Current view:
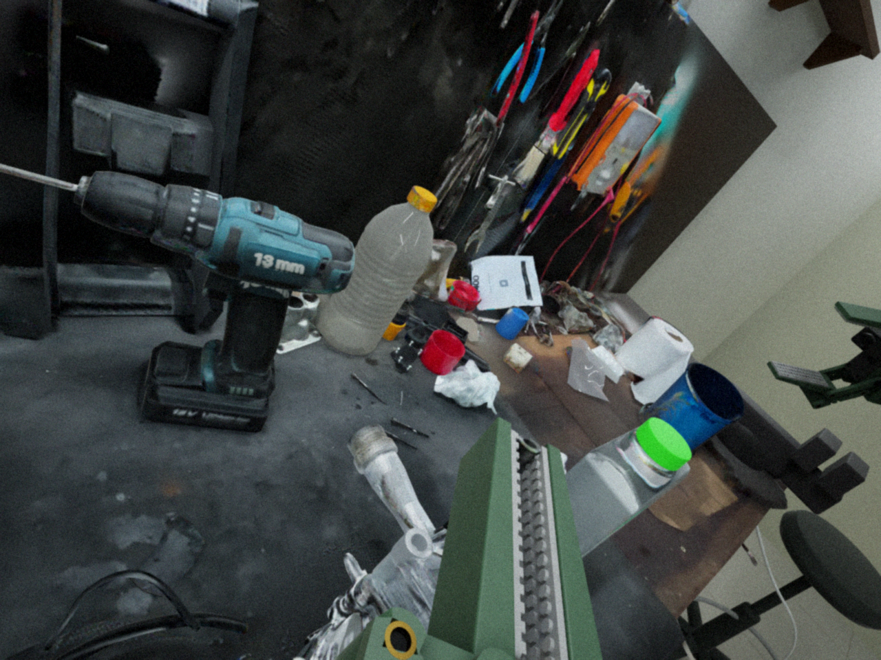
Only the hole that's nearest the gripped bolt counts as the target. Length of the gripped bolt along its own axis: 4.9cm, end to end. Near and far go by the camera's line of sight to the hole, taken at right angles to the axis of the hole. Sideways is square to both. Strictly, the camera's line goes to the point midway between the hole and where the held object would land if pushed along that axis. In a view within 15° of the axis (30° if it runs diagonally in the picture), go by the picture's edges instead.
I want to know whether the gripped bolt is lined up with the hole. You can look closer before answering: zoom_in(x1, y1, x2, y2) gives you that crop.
zoom_in(380, 470, 480, 570)
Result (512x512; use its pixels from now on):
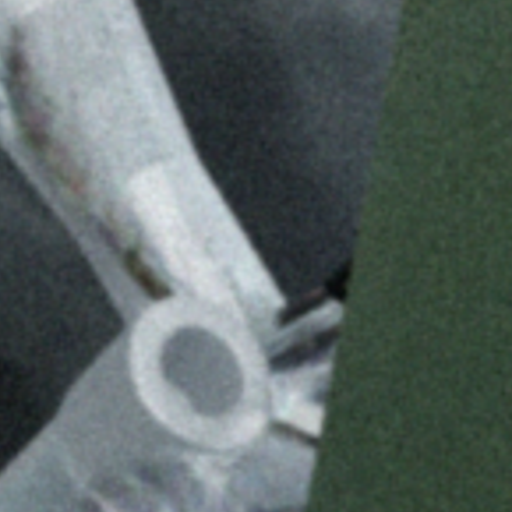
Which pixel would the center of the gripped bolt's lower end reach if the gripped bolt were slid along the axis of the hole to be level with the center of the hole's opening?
(268, 390)
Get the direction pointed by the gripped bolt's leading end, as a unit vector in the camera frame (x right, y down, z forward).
[-0.50, 0.72, 0.47]
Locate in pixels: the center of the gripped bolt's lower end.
(354, 301)
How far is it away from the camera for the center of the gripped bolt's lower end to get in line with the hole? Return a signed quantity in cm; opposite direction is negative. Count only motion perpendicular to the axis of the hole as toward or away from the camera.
-0.32
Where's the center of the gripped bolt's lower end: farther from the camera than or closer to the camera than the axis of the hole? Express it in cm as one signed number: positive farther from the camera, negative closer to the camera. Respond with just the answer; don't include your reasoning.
0.32
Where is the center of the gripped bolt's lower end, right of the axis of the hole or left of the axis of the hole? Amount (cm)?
Right, 0.43 cm
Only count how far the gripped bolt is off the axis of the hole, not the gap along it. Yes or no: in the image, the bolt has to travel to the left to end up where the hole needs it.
Yes
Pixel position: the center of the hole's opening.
(202, 369)
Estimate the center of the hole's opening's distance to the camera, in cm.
20.2 cm
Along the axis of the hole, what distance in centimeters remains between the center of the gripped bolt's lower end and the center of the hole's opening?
1.23 cm
